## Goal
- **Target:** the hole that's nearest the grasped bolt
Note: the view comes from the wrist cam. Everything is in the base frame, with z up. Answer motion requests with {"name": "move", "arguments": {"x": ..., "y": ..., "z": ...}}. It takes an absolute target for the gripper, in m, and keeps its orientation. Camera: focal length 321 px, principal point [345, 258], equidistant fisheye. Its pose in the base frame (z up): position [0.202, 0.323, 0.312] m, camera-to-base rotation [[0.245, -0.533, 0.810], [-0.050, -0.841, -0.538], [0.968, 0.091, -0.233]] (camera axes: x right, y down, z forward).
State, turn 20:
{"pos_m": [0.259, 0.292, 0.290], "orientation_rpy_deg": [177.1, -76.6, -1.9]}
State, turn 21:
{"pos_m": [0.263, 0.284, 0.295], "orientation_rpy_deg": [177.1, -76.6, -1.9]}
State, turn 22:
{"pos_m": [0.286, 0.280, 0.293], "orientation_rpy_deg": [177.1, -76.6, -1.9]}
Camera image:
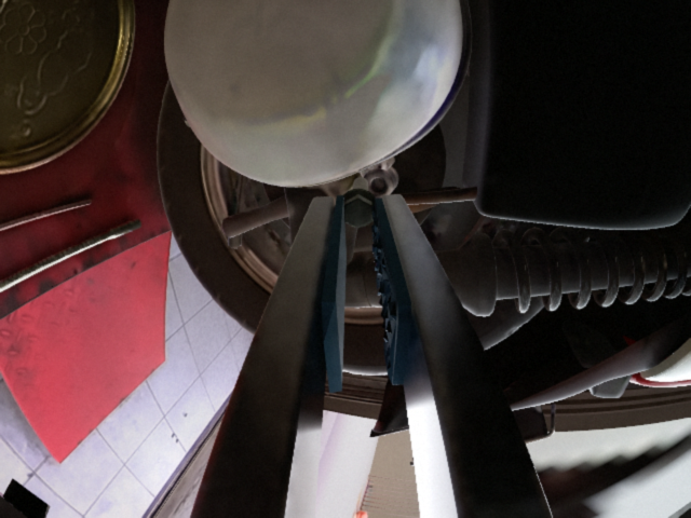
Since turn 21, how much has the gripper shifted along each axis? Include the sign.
[0.023, -0.004, -0.002]
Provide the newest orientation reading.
[177.1, -76.6, -1.9]
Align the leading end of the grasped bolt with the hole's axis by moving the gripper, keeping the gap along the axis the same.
{"name": "move", "arguments": {"x": 0.285, "y": 0.277, "z": 0.296}}
